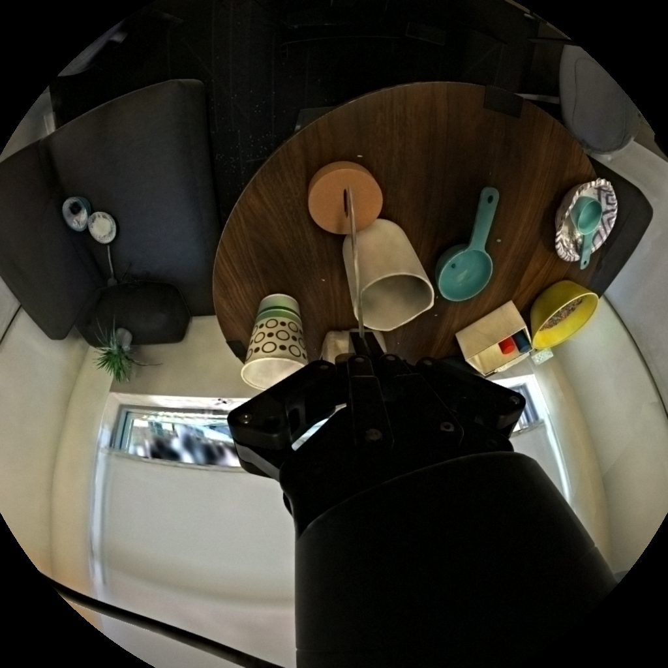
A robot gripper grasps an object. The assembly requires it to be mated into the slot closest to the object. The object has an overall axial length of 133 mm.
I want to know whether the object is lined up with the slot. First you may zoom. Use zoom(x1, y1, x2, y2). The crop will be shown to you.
zoom(230, 70, 480, 320)
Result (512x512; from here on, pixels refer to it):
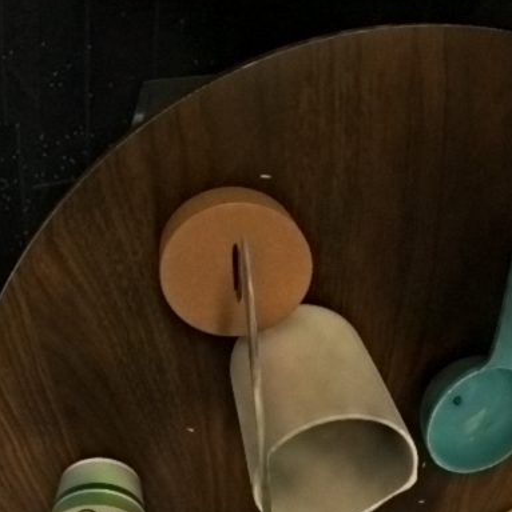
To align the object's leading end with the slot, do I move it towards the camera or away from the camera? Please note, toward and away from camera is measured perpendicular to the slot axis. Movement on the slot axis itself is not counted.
Away
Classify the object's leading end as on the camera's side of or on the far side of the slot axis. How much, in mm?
22.1 mm to the camera's side
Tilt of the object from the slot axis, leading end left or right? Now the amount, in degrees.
9° right
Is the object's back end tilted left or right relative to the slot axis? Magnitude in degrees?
9° left
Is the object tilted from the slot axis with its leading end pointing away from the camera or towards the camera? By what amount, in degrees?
23° towards
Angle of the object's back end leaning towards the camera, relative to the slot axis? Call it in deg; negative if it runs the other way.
-23
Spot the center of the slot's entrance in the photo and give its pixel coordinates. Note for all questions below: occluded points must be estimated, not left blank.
(237, 273)
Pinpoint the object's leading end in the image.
(244, 260)
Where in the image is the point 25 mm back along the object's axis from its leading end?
(249, 310)
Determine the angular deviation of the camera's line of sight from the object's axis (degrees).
48
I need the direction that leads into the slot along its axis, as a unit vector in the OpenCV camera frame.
[-0.09, -0.80, 0.59]
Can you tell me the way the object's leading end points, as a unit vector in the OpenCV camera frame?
[-0.05, -0.98, 0.21]
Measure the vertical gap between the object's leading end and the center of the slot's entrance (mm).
35.9
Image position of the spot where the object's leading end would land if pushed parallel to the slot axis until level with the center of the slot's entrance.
(233, 230)
